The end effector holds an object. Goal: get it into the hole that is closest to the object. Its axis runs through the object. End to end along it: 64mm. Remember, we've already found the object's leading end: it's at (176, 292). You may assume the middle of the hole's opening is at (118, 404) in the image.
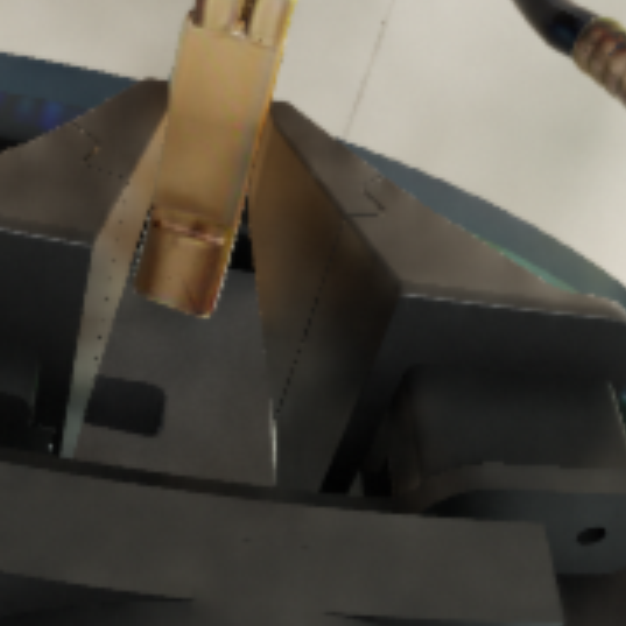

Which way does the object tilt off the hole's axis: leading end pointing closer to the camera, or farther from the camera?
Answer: farther
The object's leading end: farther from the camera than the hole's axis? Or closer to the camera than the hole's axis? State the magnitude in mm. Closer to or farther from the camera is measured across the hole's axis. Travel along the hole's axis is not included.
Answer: 2 mm closer
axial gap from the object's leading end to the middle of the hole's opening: 31 mm
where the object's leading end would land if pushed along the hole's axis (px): (147, 416)
